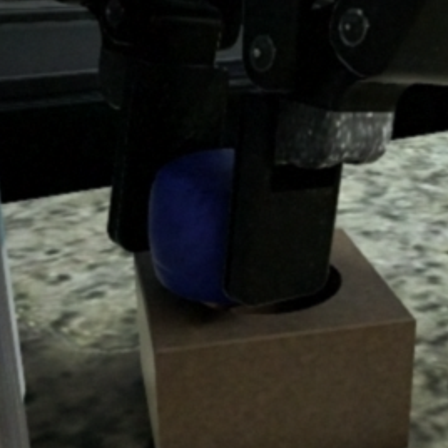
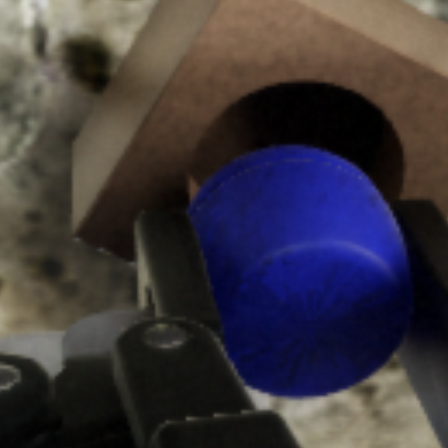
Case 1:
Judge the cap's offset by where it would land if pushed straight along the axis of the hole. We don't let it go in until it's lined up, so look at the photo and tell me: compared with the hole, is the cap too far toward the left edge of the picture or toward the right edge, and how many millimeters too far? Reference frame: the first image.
Toward the left edge, 6.7 mm
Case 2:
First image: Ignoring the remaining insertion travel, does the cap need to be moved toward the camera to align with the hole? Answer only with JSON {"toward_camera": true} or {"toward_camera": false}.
{"toward_camera": false}
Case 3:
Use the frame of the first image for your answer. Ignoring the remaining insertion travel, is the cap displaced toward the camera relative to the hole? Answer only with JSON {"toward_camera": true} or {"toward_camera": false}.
{"toward_camera": true}
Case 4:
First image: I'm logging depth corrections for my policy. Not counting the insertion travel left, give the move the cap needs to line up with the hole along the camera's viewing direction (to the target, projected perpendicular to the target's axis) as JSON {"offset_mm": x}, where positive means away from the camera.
{"offset_mm": 2.5}
